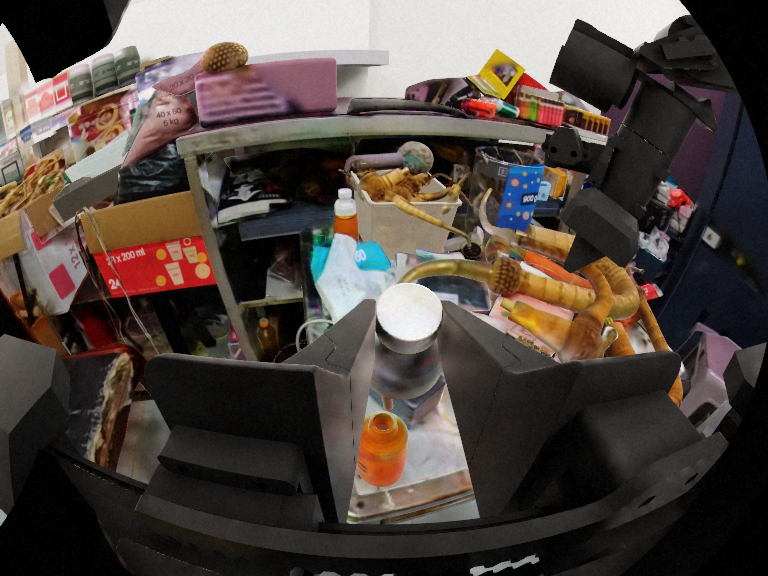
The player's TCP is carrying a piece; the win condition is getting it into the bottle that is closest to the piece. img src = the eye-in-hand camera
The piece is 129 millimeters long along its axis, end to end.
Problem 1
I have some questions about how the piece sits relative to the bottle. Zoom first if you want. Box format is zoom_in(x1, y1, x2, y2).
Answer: zoom_in(330, 360, 430, 460)
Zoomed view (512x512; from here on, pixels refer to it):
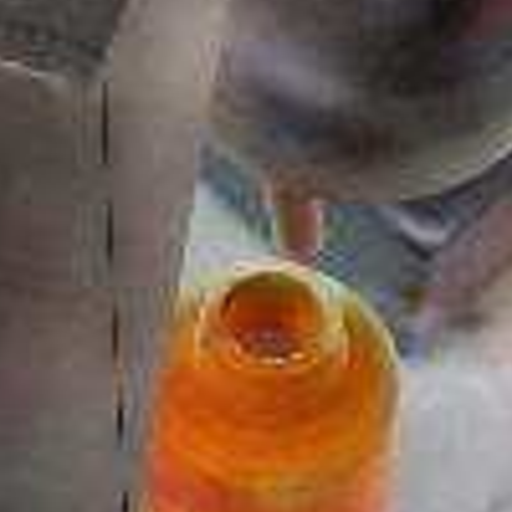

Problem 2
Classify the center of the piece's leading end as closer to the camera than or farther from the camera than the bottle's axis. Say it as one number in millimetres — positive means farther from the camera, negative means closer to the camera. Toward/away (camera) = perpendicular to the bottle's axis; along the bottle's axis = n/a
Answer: -0.1

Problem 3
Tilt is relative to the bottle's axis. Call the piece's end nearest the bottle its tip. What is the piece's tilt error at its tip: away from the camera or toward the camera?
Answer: The tip is off by 17° away from the camera.

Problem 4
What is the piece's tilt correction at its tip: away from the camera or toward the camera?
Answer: The tip needs 17° toward the camera.

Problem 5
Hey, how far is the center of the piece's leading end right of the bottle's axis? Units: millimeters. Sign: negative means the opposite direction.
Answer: 2.9

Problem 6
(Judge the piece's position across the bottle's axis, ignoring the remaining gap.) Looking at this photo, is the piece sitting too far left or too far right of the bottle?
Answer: It's sitting too far right.

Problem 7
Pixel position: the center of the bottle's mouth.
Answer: [272, 316]

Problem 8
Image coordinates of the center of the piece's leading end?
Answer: [298, 235]

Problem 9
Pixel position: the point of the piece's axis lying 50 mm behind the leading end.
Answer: [318, 121]

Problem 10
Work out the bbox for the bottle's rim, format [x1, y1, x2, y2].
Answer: [221, 274, 322, 360]

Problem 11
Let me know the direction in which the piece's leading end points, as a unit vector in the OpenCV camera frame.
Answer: [-0.03, 0.58, 0.82]

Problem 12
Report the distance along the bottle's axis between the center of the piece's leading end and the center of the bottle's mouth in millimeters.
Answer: 24.0 mm

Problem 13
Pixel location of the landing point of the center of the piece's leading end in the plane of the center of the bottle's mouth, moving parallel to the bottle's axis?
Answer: [291, 318]

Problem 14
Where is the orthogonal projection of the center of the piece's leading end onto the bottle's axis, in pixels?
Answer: [276, 233]
